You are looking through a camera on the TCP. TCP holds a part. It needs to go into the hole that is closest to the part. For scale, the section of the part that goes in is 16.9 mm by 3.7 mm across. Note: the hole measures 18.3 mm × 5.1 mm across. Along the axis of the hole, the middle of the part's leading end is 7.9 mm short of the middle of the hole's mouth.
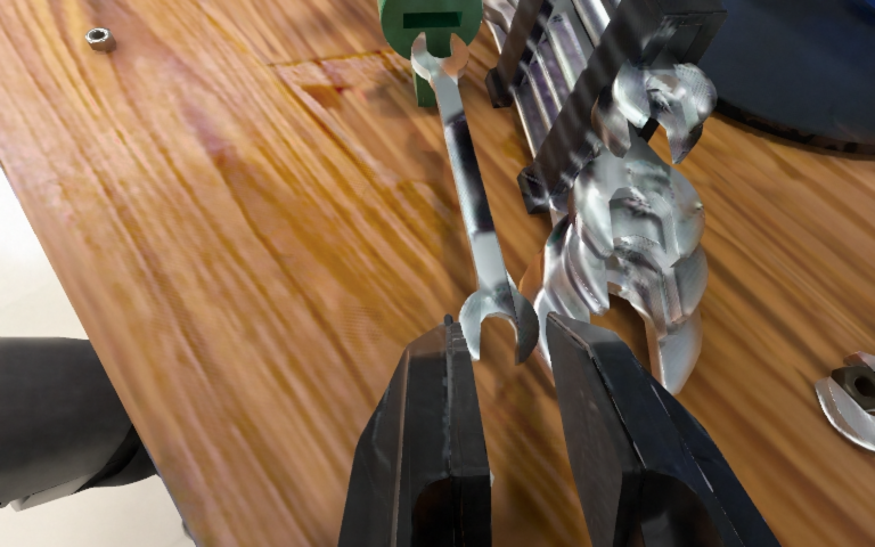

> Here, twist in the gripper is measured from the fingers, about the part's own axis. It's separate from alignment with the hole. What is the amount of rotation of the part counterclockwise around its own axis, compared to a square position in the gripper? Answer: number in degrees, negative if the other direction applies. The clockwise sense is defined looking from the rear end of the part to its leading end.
-9.1

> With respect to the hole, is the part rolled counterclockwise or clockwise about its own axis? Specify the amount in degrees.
1.7° clockwise

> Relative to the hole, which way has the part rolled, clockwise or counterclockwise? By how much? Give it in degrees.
1.7° clockwise

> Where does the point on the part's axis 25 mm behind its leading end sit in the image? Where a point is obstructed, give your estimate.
[450, 102]

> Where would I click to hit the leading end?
[436, 36]

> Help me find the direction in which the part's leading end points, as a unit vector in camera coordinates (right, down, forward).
[-0.17, -0.92, 0.35]

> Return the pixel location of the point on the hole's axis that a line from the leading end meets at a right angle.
[436, 37]

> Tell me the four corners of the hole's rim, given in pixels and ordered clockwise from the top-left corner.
[403, 13], [462, 11], [460, 26], [403, 28]

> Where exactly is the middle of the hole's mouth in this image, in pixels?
[432, 20]

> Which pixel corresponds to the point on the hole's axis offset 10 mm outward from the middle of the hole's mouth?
[437, 41]

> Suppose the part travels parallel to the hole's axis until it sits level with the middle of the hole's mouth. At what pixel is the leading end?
[432, 19]

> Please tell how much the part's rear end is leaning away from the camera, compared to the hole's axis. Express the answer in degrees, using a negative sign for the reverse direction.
5.7

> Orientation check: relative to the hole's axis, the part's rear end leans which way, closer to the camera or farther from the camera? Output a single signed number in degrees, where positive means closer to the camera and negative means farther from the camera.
-5.7
